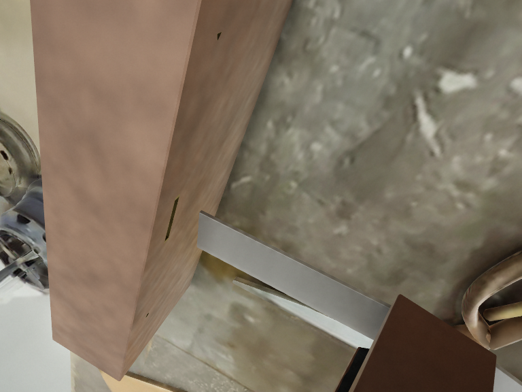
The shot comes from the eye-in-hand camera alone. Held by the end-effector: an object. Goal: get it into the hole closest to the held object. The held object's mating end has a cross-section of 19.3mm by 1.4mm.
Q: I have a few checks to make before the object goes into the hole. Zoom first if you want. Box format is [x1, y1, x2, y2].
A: [160, 122, 430, 392]
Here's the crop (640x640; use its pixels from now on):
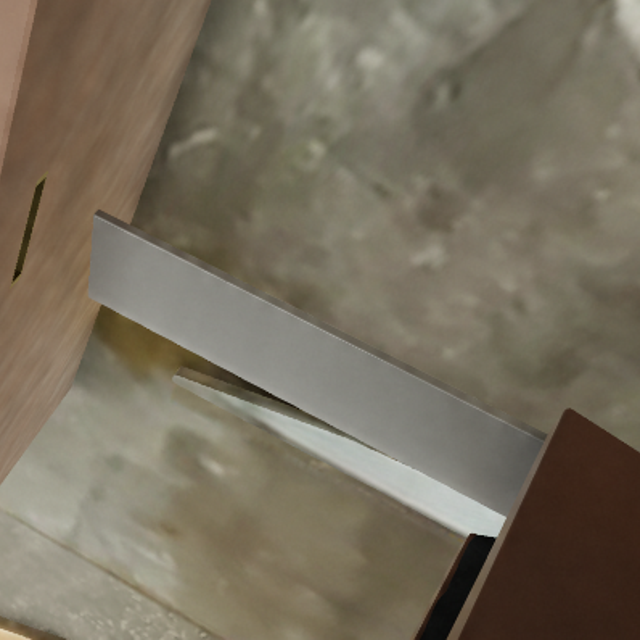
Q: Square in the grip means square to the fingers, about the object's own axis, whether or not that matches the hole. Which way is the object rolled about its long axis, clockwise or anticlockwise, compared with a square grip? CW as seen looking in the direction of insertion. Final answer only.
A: anticlockwise
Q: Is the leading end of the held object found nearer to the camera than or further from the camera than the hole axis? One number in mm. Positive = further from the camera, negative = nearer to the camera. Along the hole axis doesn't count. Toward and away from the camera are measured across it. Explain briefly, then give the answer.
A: Leading end at x=91, y=253, hole at x=28, y=232
Gap along the axis ≈ 8.1 mm
Pushed straight in, it lands at x=43, y=226
Its miss has a component of 9.8 px further from the camera
Scale that way ≈ 1.8 px/mm
Offset = 9.8 / 1.8 = 5.4 mm
Answer: 5.4
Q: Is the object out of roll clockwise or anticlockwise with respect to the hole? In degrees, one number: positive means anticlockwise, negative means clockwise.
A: 6
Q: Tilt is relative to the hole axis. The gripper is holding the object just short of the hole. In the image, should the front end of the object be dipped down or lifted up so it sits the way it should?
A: up
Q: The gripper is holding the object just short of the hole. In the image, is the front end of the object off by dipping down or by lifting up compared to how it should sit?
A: down
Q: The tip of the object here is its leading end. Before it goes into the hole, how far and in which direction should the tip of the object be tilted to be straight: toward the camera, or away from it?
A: 7° toward the camera
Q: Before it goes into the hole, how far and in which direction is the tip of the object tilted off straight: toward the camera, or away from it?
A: 7° away from the camera
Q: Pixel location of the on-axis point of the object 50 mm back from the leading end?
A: x=407, y=422
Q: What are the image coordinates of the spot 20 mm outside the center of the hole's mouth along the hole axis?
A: x=151, y=303
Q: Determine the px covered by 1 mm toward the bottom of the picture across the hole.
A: 7.3
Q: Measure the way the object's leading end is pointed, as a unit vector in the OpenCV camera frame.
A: [-0.88, -0.43, 0.20]
